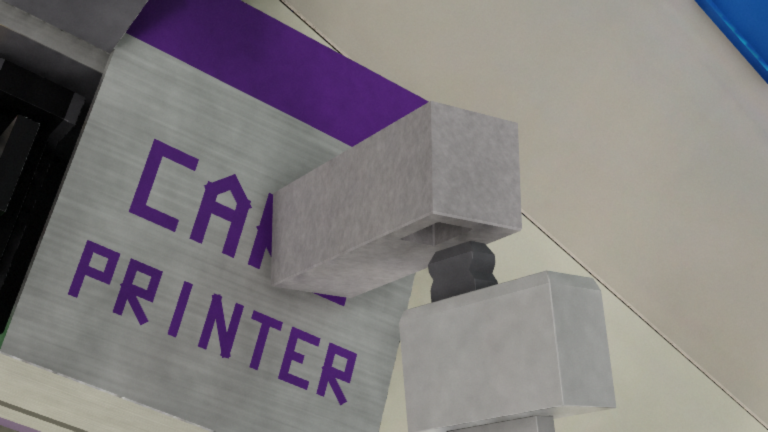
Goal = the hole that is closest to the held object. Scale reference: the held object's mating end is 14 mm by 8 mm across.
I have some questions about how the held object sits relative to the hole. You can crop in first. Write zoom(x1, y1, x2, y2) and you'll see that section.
zoom(350, 52, 730, 432)
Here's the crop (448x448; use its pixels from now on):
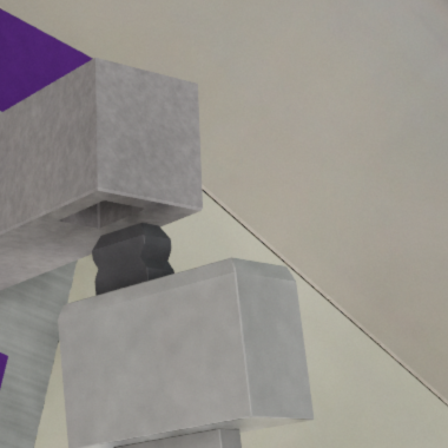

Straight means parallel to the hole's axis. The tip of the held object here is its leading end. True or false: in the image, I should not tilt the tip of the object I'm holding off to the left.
True

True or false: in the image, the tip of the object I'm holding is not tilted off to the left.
False

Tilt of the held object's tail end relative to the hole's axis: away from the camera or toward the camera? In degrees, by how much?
away, 2.2°

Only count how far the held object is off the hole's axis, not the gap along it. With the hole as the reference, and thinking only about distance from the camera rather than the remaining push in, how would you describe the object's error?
Closer to the camera than the target

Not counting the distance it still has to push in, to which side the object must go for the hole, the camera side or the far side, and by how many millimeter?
To the far side, 1.7 mm.

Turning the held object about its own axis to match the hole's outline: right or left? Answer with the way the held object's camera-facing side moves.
left
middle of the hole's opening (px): x=101, y=214
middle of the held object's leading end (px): x=129, y=230
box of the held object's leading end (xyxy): [94, 220, 164, 239]
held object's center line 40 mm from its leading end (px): x=150, y=436
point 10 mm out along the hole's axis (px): x=102, y=264
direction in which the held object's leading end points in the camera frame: [-0.08, -0.96, 0.27]
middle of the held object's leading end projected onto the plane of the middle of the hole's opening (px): x=129, y=211
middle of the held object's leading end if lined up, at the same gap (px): x=101, y=232
